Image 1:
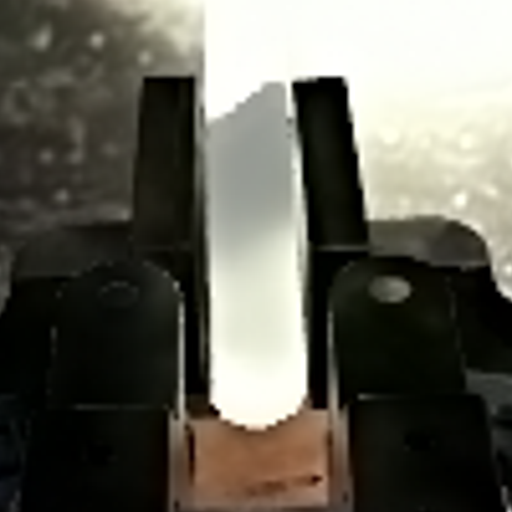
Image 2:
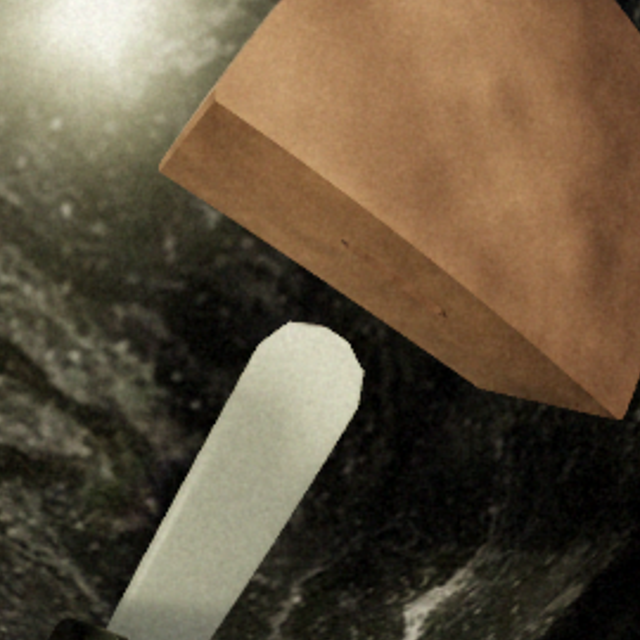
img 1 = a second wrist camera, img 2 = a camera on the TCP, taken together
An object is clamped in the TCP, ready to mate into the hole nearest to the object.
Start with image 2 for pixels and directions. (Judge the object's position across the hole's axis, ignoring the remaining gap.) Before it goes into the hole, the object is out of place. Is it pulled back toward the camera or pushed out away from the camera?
Pushed out

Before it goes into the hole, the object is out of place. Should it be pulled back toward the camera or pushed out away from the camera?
Pulled back

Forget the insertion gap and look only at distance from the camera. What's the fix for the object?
Move it toward the camera.

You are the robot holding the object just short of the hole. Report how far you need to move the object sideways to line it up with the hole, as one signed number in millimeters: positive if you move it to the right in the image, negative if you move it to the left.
+3.2 mm

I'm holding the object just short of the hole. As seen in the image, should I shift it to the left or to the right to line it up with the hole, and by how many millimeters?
To the right, 3.2 mm
